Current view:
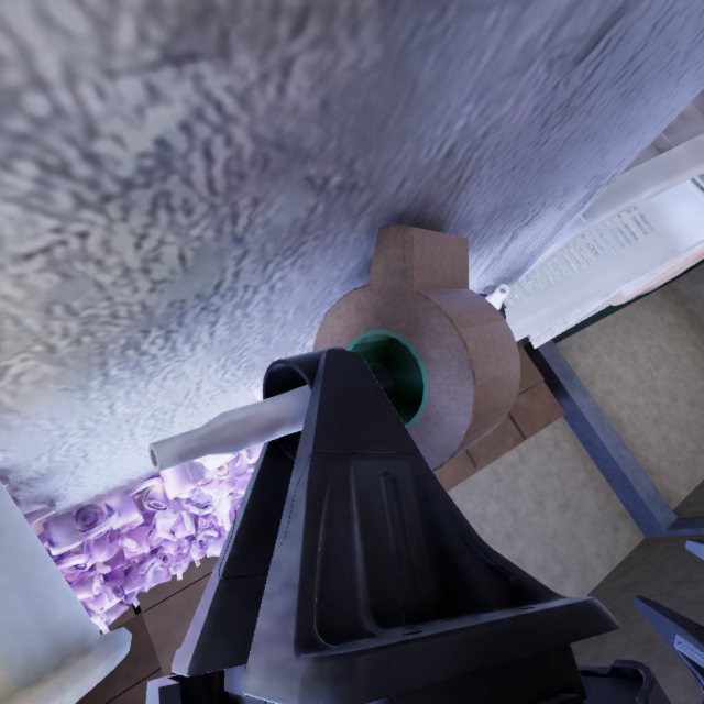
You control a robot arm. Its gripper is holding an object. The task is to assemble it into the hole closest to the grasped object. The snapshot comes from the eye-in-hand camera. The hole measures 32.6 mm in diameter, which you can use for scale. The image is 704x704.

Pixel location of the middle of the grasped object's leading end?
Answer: (378,382)
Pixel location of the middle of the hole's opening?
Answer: (381,382)
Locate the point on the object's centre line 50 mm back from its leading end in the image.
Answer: (242,428)
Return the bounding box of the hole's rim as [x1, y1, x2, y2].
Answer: [344, 334, 423, 429]
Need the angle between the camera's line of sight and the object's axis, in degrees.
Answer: 48°
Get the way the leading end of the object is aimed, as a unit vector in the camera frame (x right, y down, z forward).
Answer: [0.74, -0.19, 0.64]
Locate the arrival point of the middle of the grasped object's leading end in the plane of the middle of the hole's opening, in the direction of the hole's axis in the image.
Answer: (381,382)
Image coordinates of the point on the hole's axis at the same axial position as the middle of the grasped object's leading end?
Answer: (378,383)
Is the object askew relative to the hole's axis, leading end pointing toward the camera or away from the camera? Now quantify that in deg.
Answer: toward, 11°
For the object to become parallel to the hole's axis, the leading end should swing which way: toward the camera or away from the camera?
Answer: away
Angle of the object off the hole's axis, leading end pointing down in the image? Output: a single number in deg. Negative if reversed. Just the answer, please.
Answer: -1
